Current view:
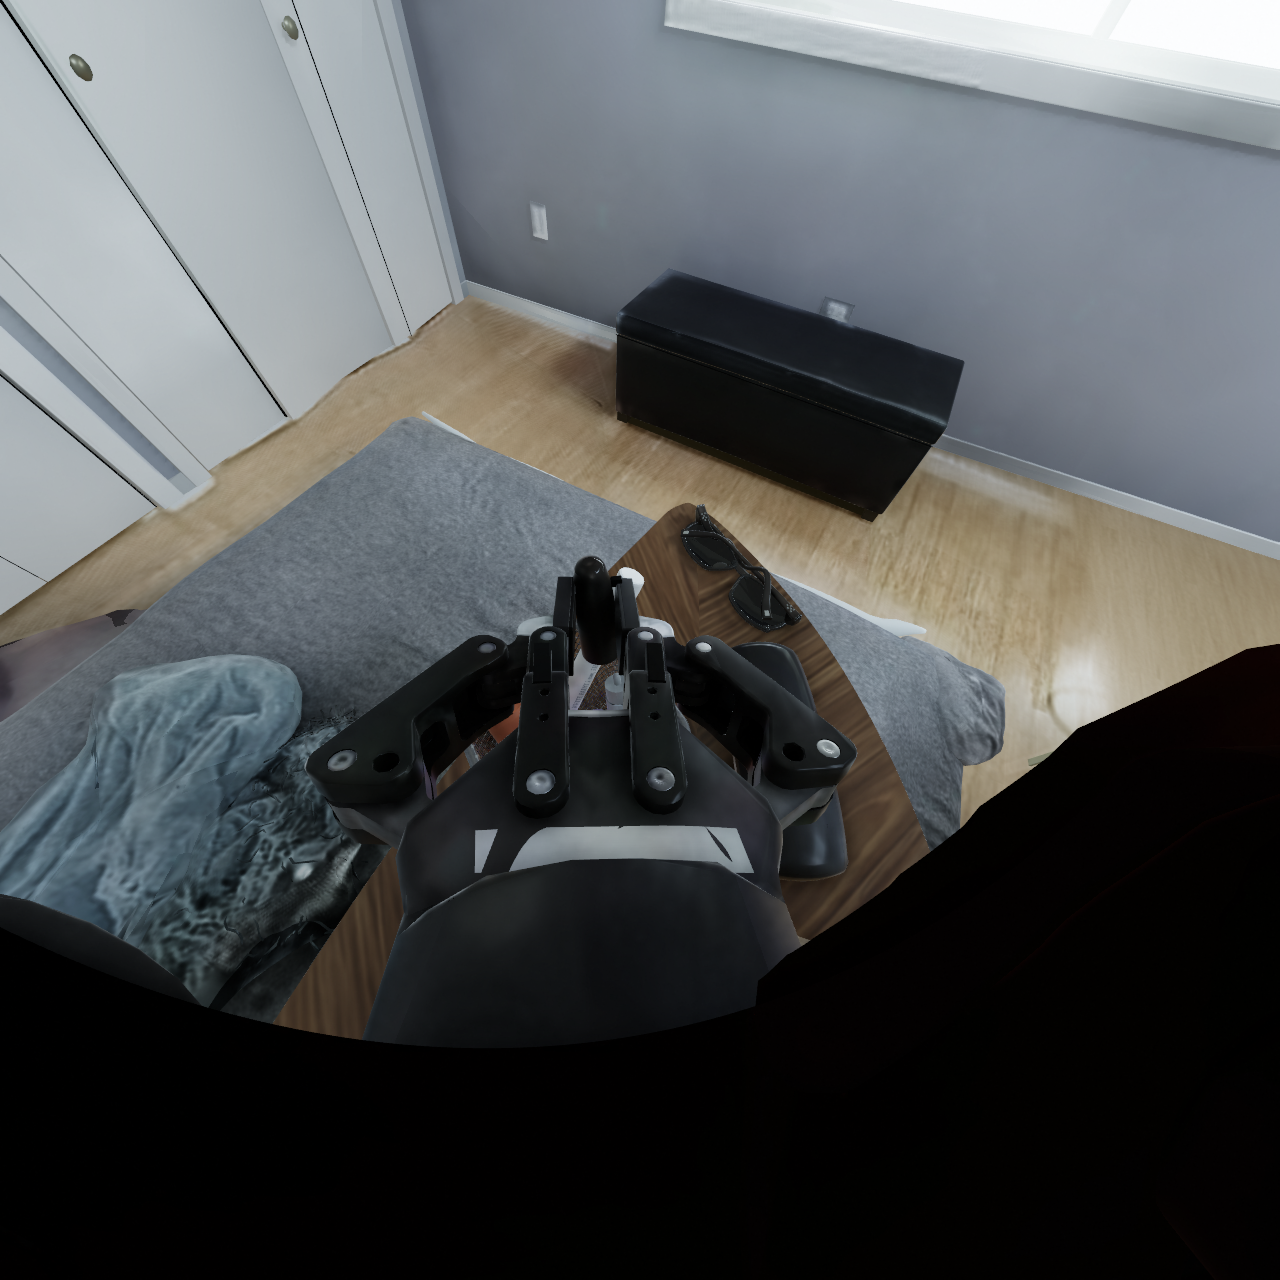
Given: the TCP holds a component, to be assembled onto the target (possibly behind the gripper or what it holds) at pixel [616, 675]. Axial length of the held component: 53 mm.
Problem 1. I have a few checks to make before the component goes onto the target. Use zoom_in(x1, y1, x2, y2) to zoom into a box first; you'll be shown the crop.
zoom_in(530, 570, 660, 700)
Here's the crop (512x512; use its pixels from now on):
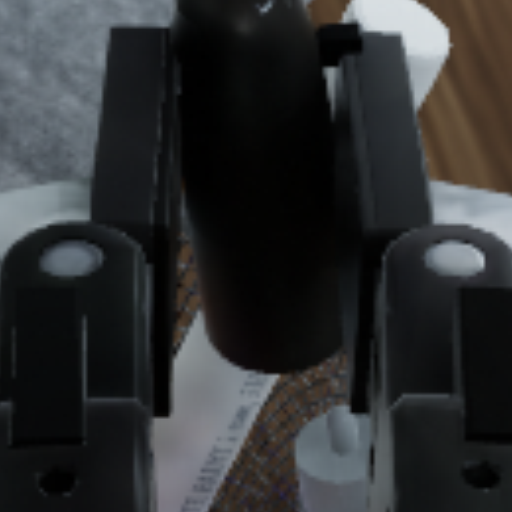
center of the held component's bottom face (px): (281, 314)
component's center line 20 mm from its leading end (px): (265, 199)
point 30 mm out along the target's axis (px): (332, 307)
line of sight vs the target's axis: 25°
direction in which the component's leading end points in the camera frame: [0.02, 0.66, 0.75]
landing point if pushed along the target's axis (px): (296, 430)
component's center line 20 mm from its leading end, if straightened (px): (269, 226)

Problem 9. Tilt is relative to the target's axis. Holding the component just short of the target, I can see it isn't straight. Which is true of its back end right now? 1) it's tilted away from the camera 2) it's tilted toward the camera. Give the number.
1

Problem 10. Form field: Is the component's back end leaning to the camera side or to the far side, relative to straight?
The back end leans 11° to the far side.

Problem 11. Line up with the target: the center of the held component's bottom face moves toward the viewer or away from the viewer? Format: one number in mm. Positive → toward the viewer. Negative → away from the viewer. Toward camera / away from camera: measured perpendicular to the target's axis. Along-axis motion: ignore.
-1.8

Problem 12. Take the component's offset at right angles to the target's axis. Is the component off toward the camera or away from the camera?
toward the camera
